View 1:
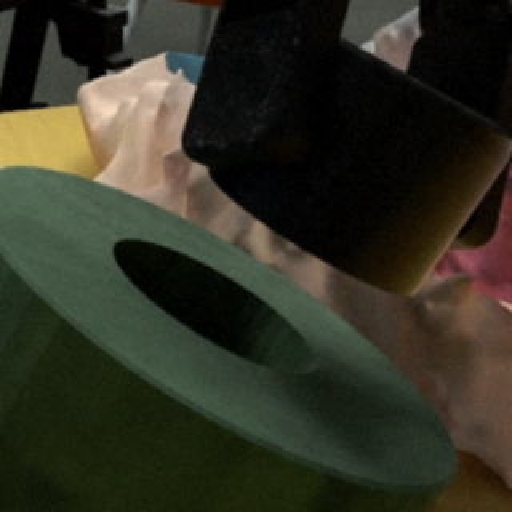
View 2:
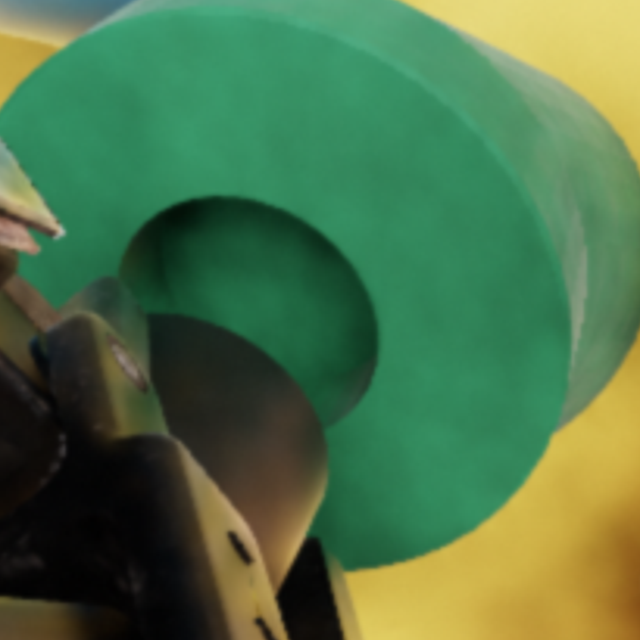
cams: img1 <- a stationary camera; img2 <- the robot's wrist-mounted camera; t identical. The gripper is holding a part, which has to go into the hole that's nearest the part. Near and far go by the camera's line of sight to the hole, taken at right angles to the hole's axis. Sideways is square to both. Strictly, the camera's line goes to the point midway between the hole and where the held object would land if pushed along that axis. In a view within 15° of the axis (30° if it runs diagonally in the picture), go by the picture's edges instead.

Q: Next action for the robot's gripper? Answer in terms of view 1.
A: Move the part 0.0065 m to the left. Then push it straight in.
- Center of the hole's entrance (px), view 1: [213, 302]
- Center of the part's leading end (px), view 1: [309, 229]
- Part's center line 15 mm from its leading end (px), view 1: [363, 149]
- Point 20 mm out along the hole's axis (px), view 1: [277, 201]
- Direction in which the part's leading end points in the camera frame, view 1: [-0.47, 0.83, 0.31]
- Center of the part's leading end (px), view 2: [188, 437]
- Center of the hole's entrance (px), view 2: [243, 324]
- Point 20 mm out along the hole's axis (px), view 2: [189, 402]
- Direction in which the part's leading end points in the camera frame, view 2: [0.42, -0.60, 0.68]
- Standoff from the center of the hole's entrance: 0.0188 m
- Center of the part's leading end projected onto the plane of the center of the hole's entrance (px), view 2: [238, 362]
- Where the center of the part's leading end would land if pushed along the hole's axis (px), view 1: [247, 324]
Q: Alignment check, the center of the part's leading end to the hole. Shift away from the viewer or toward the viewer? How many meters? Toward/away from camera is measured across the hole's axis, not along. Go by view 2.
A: 0.0061 m toward
